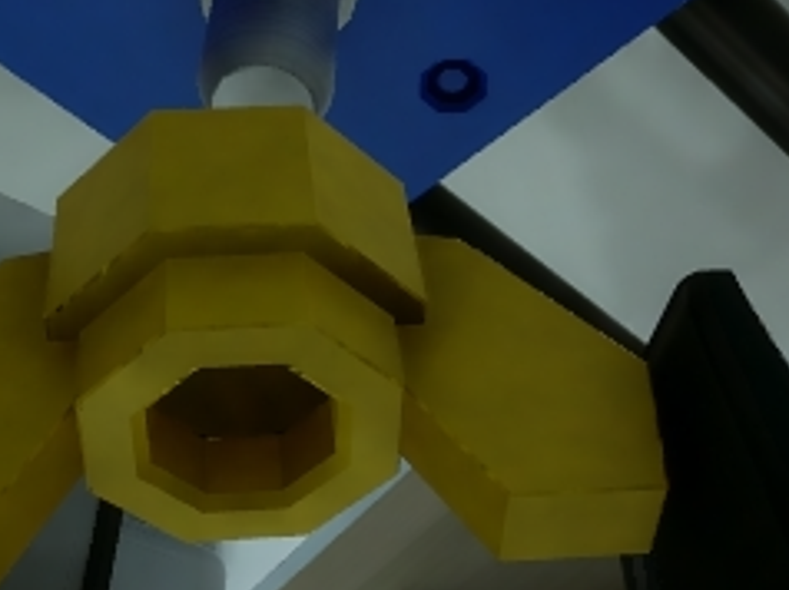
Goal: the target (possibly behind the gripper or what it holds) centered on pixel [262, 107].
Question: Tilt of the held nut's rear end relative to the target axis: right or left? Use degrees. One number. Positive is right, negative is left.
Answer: 7

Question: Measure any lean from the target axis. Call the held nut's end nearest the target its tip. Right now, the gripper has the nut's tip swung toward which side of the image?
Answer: Left

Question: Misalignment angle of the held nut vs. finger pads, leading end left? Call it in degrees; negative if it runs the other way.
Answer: 1

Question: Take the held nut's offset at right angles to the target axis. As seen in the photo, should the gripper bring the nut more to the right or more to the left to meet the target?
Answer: It should bring it more to the right.

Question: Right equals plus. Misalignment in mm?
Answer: -1.1 mm

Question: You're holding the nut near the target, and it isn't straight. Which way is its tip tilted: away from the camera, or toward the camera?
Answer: away

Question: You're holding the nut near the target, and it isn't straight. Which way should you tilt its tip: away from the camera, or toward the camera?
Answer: toward

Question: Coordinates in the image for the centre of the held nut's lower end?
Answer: (233, 241)

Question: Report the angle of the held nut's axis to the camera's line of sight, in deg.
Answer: 40°

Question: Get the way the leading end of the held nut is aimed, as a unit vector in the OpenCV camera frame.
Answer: [-0.07, -0.66, 0.75]

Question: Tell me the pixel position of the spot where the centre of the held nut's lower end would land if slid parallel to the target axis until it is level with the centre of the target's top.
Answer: (252, 102)

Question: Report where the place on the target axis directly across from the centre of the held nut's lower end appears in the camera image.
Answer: (243, 246)
